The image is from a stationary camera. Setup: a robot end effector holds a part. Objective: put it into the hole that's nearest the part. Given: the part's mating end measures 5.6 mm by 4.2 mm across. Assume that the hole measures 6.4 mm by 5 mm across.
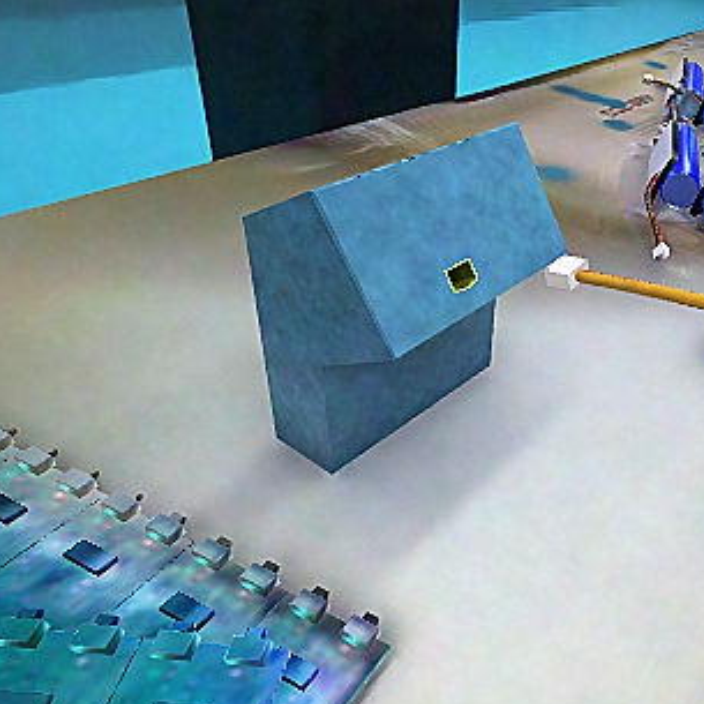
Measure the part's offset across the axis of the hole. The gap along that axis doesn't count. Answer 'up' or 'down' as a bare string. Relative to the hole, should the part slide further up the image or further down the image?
up
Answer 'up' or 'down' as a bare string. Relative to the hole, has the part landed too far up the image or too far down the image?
down
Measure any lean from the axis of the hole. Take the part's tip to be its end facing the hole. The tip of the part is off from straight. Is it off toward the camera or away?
toward
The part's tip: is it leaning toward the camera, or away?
toward
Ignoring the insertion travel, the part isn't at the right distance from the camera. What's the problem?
It's too close to the camera.
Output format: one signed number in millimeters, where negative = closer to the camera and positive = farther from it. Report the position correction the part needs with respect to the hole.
7.9
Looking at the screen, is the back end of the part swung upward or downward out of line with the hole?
downward
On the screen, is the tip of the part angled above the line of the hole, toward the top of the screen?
Yes
